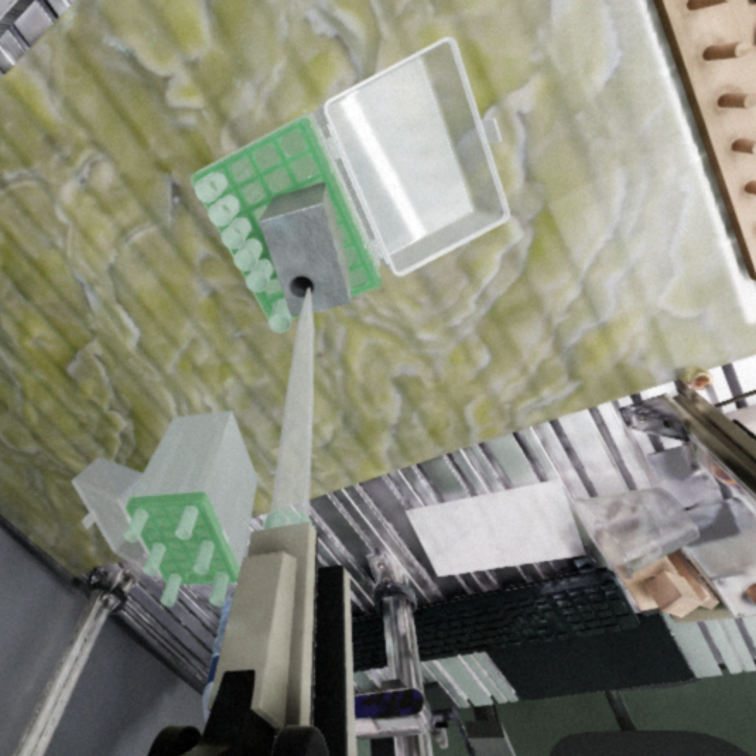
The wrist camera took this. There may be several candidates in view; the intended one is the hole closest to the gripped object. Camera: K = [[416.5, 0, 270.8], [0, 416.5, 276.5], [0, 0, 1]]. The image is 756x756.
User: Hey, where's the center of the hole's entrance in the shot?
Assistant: [301, 286]

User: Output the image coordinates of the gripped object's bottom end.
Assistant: [308, 289]

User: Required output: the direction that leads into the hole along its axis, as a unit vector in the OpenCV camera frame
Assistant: [0.14, -0.39, 0.91]

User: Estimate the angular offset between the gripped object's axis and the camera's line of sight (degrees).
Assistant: 31.6°

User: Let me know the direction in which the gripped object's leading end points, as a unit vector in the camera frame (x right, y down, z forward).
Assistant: [0.12, -0.50, 0.86]

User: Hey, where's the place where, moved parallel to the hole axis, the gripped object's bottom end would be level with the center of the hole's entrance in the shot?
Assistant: [309, 287]

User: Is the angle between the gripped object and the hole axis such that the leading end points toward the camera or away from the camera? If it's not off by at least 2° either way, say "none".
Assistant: toward

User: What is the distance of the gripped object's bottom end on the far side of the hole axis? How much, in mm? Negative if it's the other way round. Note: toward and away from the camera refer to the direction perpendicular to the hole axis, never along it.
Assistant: -1

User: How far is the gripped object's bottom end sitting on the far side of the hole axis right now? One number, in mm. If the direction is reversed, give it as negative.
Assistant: -1

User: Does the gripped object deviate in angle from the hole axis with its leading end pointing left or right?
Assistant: left

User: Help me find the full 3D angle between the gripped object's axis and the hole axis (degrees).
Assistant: 6.6°
